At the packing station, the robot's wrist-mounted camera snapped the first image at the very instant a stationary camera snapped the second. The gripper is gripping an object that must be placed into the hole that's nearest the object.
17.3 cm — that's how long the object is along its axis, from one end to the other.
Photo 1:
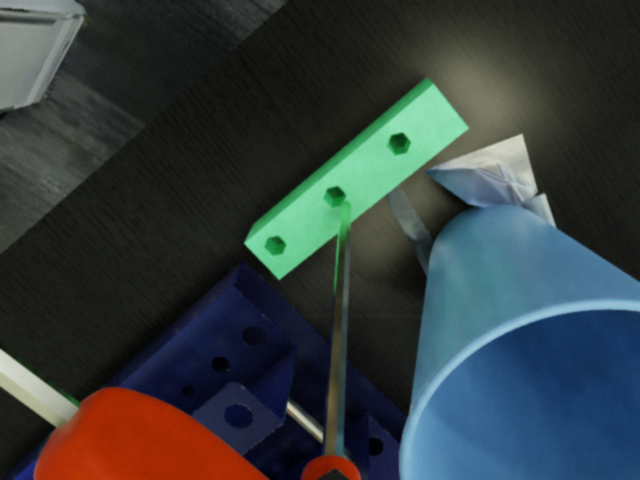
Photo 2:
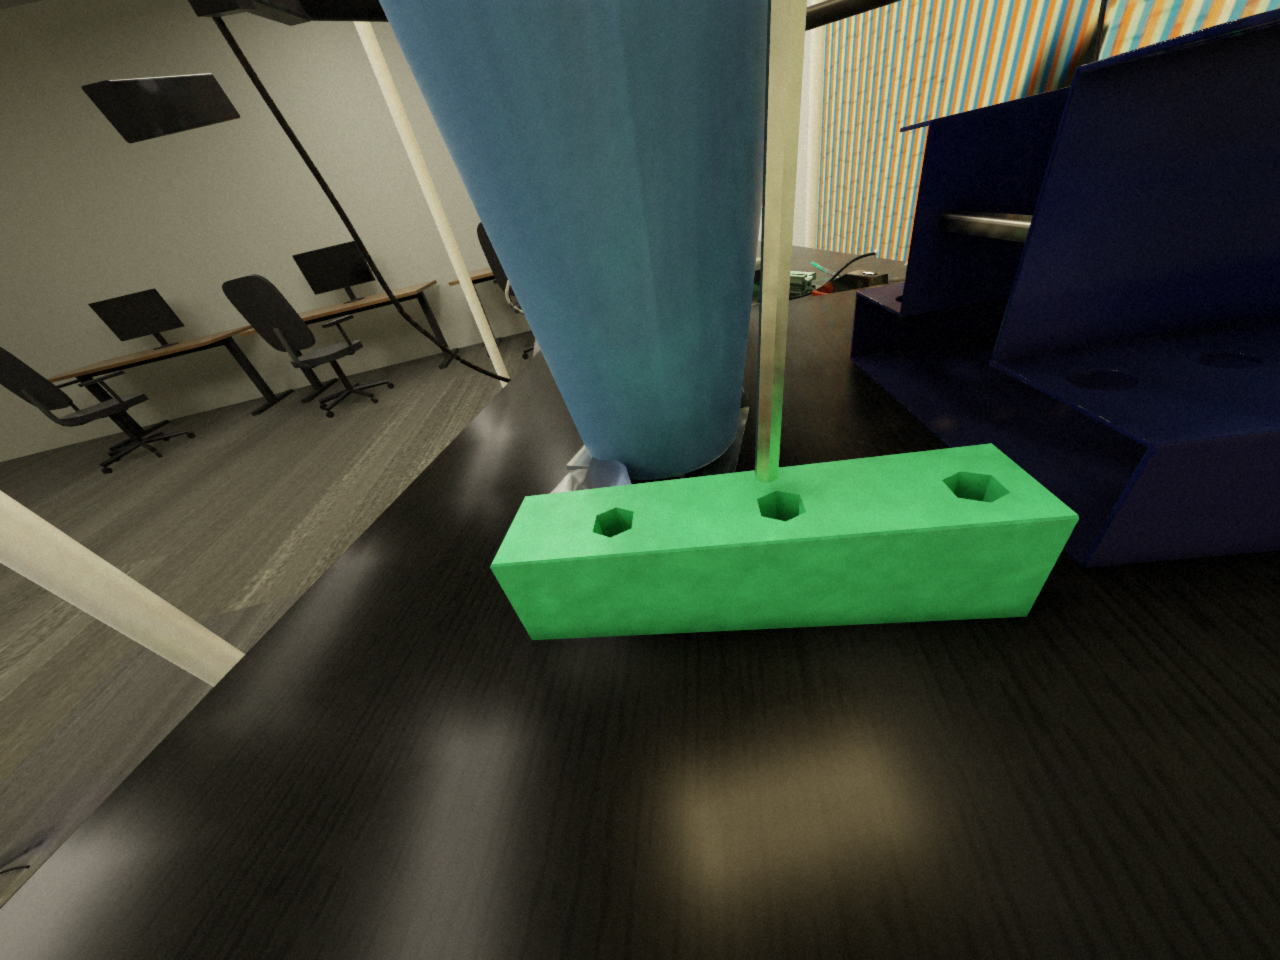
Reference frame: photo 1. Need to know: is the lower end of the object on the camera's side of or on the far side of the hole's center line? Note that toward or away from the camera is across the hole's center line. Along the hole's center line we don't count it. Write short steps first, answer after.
Photo 1: leading end at (345, 204), hole at (334, 196)
Photo 2: leading end at (765, 478), hole at (780, 505)
Let g be the gap along the axis, d the offset away from photo 1's camera, and s the offset to the right in photo 1
s ≈ 4.7 mm
In photo 1 it looks 2.5 mm out along the axis: 0.29 g + 0.96 d - 0.03 s = 2.5
In photo 2 it looks 5.1 mm out along the axis: 0.77 g + 0.51 d + 0.38 s = 5.1
Solving: g = 3.1 mm, d = 1.8 mm
Final answer: Far side
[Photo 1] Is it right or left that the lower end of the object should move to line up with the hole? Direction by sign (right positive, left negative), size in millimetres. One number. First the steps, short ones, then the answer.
Leading end at (345, 204), hole at (334, 196)
Gap along the axis ≈ 3.1 mm
Pushed straight in, it lands at (346, 202)
Its miss has a component of 11.8 px right
Scale that way ≈ 2.51 px/mm
Offset = 11.8 / 2.51 = 4.7 mm
Final answer: -4.7
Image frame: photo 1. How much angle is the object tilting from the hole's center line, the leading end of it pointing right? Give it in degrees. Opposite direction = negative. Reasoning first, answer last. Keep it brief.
Leading end at (345, 204)
50 mm back along its center line: (337, 262)
If it were straight, that would be at (342, 251)
The difference has a component of 3.2 px left
At about 3.14 px/mm, that's 3.2 / 3.14 = 1.0 mm
Its back end leans asin(1.0 / 50) = 1° that way, so its leading end points right
Final answer: 1
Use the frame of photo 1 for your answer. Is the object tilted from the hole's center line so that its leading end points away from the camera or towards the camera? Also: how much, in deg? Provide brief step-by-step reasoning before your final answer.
If it were straight, the object would be seen about 17° from end-on
It's seen about 22° from end-on
Its back end leans 22 - 17 = 5° away from the camera, so its leading end points towards the camera
Final answer: Towards, 5°
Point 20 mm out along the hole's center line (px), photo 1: (332, 212)
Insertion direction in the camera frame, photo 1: [0.06, -0.35, 0.93]
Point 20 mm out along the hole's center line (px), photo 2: (780, 409)
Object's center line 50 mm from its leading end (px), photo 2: (784, 153)
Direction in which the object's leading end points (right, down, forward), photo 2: [0.12, 0.84, 0.54]
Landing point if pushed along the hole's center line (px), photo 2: (766, 491)
